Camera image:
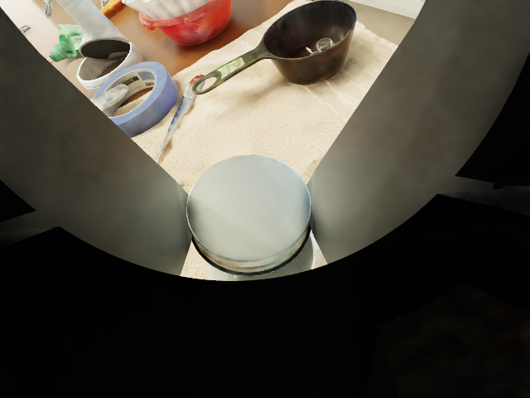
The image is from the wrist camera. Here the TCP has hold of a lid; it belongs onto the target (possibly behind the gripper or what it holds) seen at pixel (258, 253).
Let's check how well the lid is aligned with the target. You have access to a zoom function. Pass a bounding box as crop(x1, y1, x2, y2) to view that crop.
crop(140, 110, 380, 350)
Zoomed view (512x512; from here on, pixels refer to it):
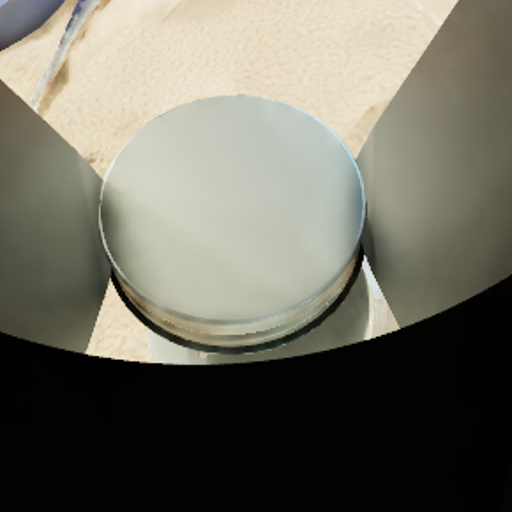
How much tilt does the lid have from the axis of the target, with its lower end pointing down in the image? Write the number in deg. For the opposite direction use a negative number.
2
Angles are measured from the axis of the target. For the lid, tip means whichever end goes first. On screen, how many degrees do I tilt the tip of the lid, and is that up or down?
2°, up
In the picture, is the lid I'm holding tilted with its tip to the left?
Yes
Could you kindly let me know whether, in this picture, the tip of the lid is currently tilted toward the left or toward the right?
The tip is tilted toward the left.
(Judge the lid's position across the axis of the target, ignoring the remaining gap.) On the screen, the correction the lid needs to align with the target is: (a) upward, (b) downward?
(b) downward
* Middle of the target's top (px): [253, 306]
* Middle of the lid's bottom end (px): [235, 228]
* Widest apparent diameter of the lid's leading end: 261 px
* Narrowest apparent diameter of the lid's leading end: 228 px
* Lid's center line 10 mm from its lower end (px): [232, 196]
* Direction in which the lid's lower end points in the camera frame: [0.01, 0.54, 0.84]
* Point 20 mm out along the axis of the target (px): [211, 257]
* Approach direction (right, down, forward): [0.28, 0.50, 0.82]
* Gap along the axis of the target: 6.2 mm
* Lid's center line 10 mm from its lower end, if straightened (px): [215, 199]
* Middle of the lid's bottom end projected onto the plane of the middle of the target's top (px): [246, 243]
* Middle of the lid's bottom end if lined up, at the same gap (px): [241, 293]
